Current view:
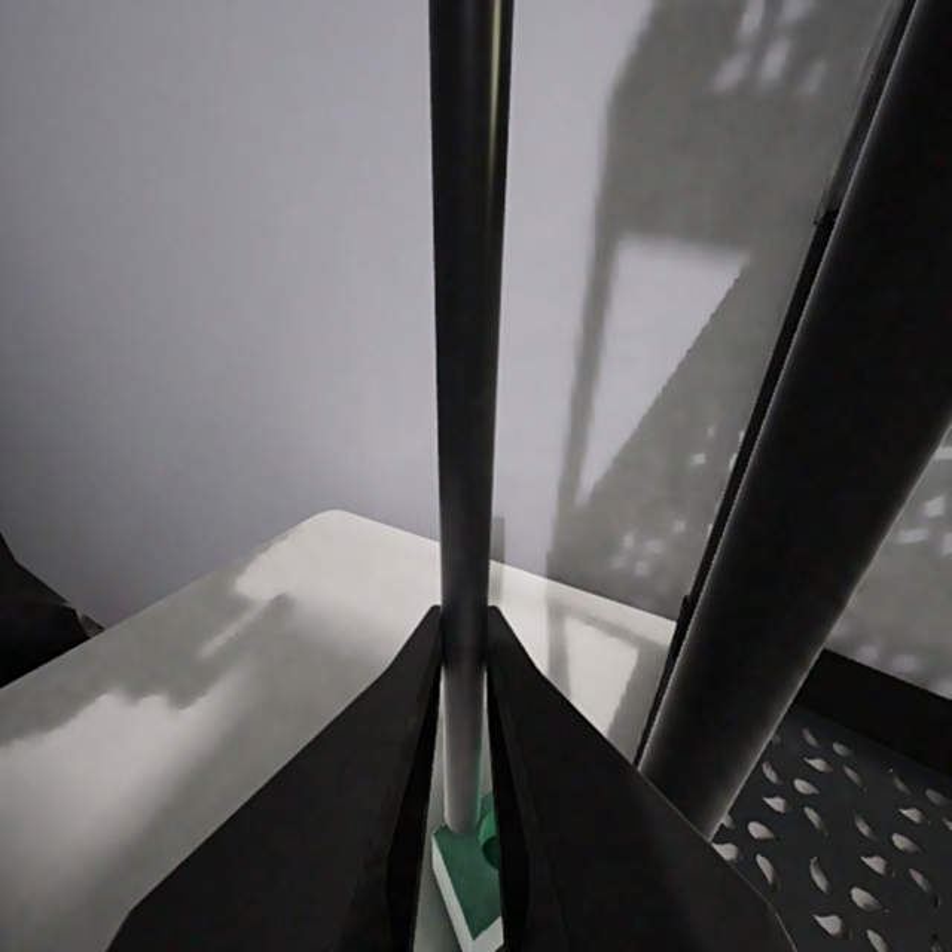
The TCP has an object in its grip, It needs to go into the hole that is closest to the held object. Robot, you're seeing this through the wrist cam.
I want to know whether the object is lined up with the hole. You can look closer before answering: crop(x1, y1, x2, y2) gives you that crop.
crop(380, 740, 580, 940)
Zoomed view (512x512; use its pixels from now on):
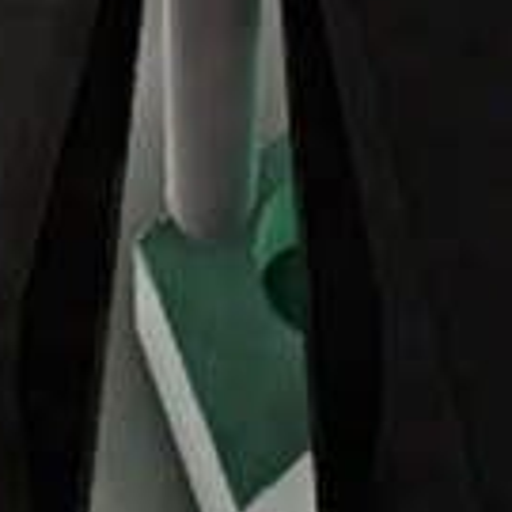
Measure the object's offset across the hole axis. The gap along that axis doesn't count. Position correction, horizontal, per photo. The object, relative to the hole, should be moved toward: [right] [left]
Right
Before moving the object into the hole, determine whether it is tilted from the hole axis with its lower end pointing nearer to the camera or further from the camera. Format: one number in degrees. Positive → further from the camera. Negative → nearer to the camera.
-1.3
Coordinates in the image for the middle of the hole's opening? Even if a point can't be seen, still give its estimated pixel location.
[318, 252]
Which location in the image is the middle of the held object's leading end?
[211, 189]
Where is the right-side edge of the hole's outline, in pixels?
[381, 263]
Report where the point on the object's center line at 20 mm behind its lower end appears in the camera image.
[212, 105]
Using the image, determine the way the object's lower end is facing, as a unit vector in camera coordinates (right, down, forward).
[-0.02, 0.92, 0.39]
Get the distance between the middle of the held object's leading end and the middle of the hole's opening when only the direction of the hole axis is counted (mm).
12 mm
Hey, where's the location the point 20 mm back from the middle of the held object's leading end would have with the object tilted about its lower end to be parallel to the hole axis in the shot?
[214, 110]
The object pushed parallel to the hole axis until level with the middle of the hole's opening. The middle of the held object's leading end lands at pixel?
[210, 232]
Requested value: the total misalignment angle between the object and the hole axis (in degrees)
1.5°
